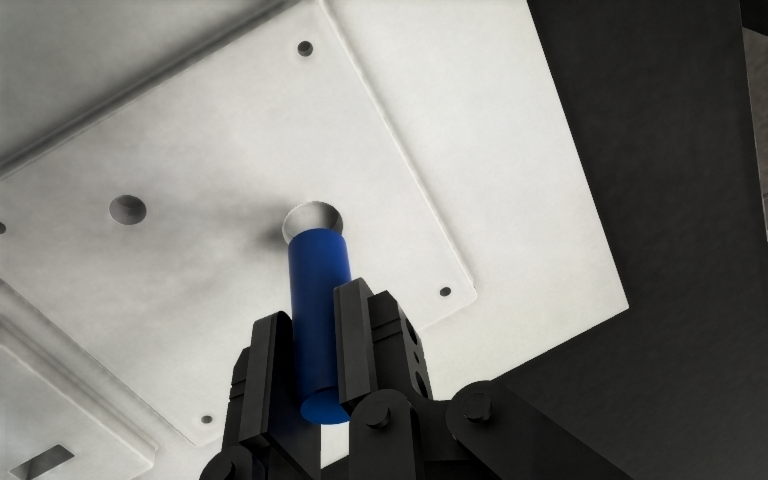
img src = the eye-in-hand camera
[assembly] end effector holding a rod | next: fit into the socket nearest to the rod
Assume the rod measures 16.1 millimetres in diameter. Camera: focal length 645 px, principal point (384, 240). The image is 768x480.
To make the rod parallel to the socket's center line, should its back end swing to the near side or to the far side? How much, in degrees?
12° to the near side
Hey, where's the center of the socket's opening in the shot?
(313, 228)
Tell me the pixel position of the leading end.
(317, 248)
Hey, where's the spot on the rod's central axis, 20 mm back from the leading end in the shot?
(323, 304)
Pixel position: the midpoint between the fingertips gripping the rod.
(327, 342)
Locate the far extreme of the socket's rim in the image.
(319, 252)
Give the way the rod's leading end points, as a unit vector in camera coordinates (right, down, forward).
[-0.15, -0.71, 0.69]
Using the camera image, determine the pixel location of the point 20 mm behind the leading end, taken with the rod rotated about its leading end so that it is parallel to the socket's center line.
(328, 291)
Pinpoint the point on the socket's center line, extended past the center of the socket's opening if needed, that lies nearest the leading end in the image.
(317, 246)
